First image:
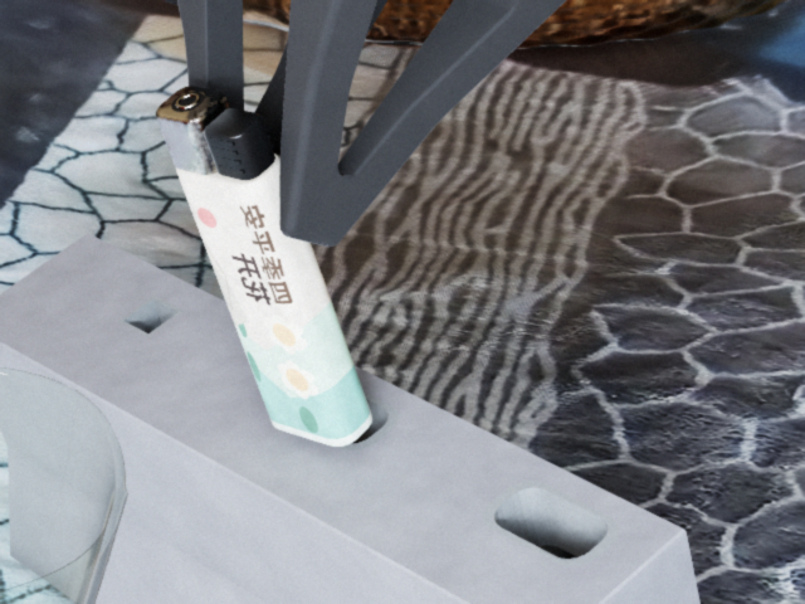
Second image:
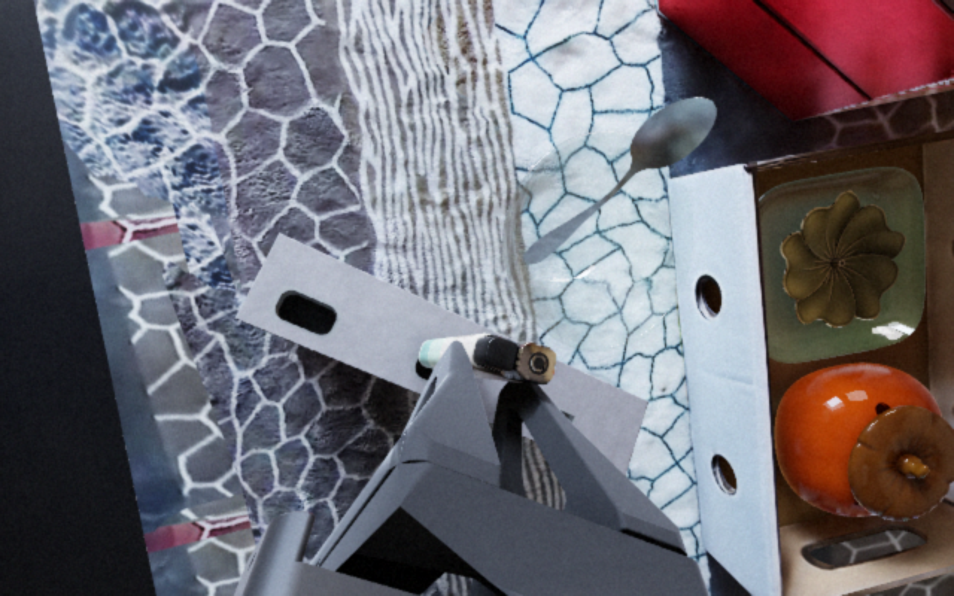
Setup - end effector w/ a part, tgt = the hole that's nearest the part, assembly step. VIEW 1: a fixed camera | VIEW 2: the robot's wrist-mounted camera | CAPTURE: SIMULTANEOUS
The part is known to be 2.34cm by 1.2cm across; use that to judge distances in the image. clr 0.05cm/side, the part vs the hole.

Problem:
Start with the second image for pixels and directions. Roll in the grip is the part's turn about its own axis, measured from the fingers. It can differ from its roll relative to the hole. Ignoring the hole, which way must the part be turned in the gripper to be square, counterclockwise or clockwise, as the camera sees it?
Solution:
It must be turned clockwise in the gripper.
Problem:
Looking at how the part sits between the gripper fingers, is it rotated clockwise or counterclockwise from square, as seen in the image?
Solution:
Counterclockwise
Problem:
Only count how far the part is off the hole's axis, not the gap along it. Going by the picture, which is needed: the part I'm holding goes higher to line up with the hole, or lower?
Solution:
lower
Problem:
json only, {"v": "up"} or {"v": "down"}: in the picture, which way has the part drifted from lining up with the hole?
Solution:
{"v": "up"}
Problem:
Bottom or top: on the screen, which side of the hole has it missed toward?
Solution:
top
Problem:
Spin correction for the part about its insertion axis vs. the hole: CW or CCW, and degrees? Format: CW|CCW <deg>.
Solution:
CW 7
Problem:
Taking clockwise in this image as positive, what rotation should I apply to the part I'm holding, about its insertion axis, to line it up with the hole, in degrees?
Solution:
+7°
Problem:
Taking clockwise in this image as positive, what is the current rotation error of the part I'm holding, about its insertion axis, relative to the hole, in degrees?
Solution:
-7°
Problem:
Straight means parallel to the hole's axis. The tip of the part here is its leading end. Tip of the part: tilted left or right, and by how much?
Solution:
Left by 4°
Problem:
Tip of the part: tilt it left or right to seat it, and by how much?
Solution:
Right by 4°
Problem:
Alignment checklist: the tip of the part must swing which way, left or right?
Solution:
right
